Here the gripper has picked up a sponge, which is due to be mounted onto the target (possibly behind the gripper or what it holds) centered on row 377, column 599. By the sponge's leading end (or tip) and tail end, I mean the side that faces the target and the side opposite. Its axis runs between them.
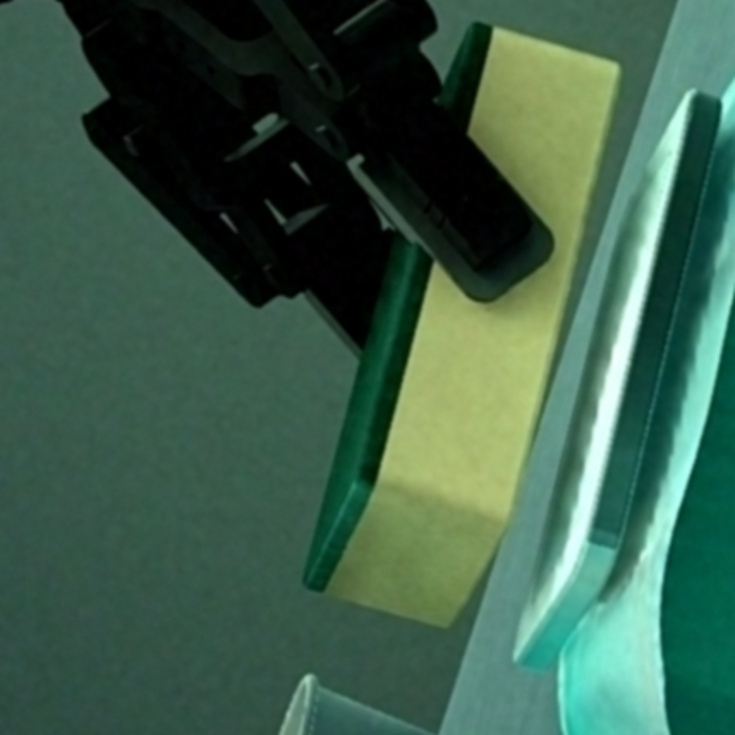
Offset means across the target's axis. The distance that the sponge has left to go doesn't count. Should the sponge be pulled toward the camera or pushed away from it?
pulled
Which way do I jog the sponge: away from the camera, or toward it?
toward
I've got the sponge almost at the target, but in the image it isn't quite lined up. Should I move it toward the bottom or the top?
bottom
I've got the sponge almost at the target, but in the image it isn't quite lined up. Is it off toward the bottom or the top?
top
